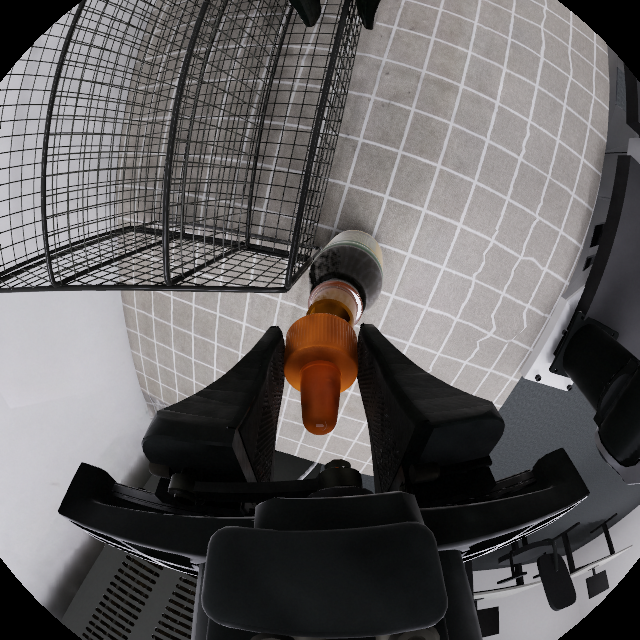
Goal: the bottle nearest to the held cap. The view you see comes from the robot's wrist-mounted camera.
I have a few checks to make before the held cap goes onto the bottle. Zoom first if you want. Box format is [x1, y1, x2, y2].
[180, 200, 420, 440]
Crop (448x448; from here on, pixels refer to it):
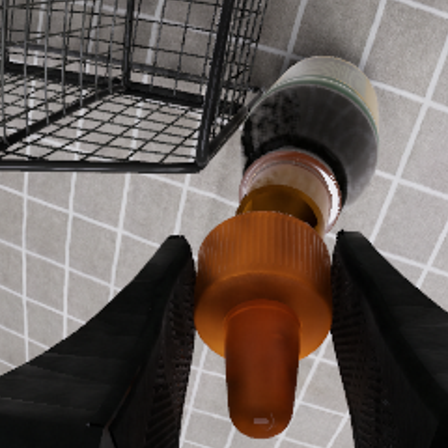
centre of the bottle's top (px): [279, 227]
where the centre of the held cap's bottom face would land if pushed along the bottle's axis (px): [278, 227]
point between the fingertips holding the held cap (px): [261, 270]
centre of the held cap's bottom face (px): [263, 265]
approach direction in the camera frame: [0.20, -0.44, 0.88]
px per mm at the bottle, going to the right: 3.7
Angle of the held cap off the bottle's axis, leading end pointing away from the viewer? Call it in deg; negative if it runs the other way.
-5
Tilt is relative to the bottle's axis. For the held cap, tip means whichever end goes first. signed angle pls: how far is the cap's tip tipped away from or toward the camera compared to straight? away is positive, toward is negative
-5°
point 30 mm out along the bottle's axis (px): [256, 287]
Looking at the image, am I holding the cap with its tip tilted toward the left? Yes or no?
Yes
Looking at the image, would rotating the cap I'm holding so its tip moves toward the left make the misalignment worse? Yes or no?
Yes
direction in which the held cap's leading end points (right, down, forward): [0.02, -0.58, 0.82]
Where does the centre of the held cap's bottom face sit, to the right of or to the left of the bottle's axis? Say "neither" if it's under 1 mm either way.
neither
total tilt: 13°
